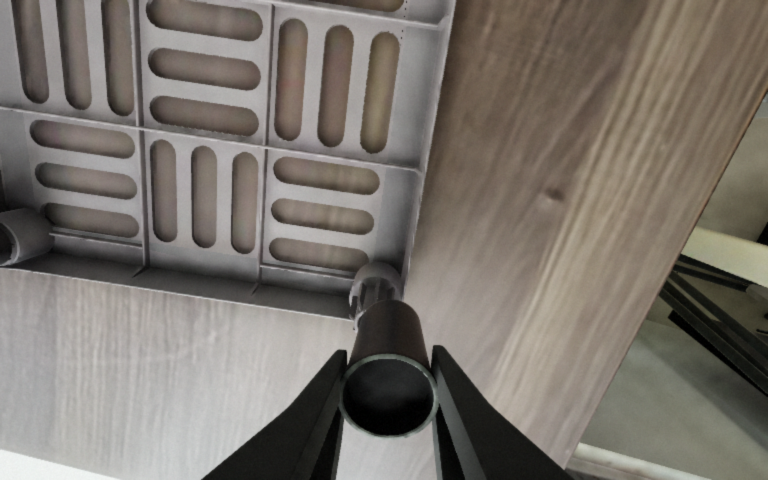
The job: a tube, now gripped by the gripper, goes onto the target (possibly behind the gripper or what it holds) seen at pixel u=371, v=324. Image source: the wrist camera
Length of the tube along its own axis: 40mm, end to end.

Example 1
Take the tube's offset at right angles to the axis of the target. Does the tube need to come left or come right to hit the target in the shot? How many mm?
Left, 7 mm

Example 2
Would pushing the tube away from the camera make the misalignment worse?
No
